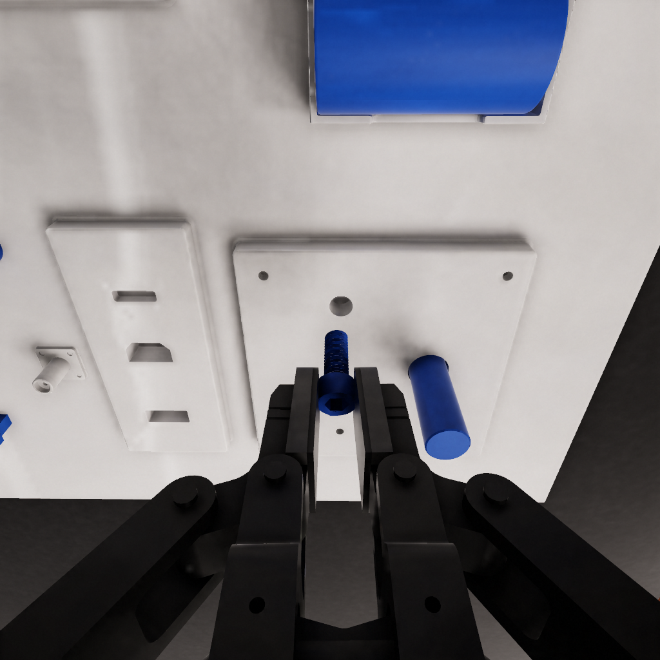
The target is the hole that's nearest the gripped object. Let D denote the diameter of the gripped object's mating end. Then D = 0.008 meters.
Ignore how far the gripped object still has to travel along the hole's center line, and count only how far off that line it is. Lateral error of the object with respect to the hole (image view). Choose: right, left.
Left
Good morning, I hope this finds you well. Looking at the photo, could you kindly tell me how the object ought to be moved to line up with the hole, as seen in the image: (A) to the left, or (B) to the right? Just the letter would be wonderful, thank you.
B
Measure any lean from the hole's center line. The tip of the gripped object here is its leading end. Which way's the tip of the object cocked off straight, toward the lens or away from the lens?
Toward
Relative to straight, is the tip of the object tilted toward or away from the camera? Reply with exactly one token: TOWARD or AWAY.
TOWARD
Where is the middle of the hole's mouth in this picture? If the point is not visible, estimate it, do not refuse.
(340, 306)
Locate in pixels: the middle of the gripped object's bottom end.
(336, 337)
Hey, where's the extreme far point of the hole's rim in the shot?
(341, 316)
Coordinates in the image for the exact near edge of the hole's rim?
(340, 296)
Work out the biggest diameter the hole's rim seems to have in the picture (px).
23 px
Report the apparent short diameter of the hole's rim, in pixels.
20 px
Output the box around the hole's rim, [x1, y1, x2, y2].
[329, 296, 352, 316]
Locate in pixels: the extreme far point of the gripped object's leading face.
(336, 345)
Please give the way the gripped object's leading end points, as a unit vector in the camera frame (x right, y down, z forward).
[0.01, -0.72, 0.70]
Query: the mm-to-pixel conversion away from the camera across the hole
2.2
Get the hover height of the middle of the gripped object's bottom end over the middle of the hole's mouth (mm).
20.7 mm
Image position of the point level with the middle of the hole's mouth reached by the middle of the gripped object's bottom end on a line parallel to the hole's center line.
(336, 306)
